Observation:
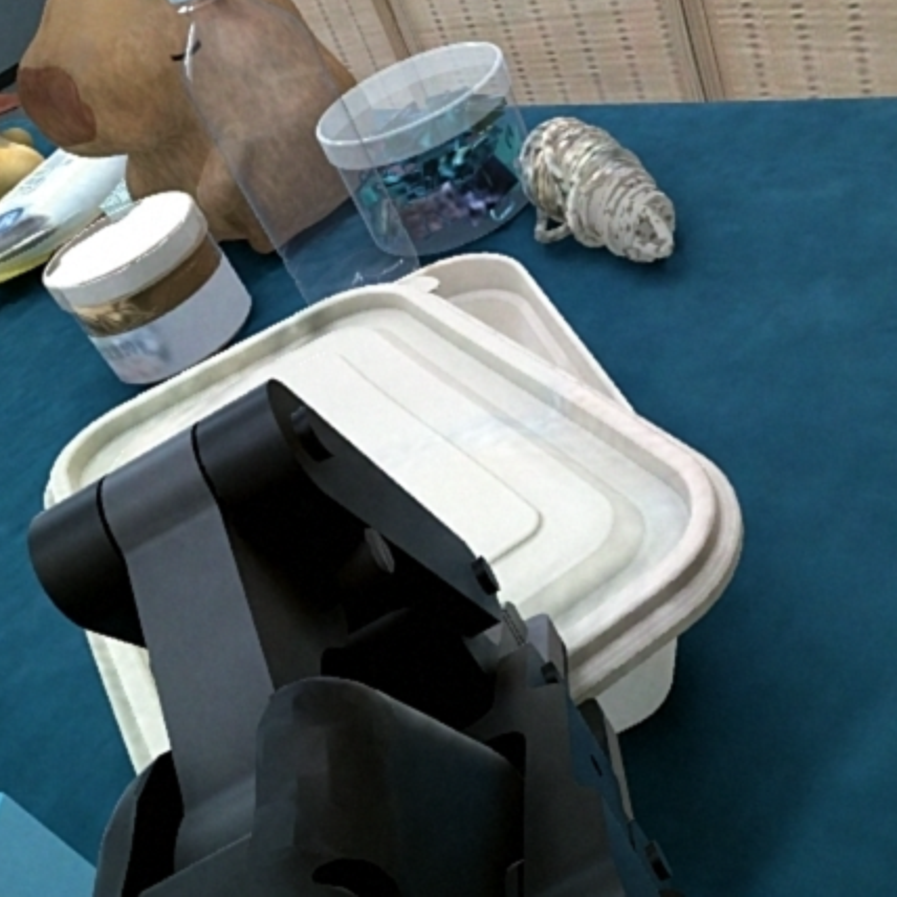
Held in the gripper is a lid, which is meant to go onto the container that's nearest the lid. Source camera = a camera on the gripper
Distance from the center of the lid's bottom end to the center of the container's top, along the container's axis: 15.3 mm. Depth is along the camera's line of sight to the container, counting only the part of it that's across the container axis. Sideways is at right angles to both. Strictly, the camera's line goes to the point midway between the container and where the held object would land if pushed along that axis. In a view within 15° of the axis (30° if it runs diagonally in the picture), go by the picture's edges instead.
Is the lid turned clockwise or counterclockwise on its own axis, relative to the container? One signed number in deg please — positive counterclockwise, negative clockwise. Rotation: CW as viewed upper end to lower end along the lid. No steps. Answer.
15
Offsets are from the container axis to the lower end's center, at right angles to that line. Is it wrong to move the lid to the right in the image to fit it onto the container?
No
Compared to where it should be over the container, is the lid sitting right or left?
left
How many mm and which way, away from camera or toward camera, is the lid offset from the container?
27.1 mm toward the camera.
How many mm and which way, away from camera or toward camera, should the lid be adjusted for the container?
27.1 mm away from the camera.
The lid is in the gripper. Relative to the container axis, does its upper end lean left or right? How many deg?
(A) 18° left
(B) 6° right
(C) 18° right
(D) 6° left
B
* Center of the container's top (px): [380, 458]
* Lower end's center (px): [346, 492]
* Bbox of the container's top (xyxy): [169, 254, 684, 788]
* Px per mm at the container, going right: 3.5
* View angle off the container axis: 55°
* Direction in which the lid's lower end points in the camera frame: [0.27, 0.80, 0.54]
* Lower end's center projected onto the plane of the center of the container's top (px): [372, 532]
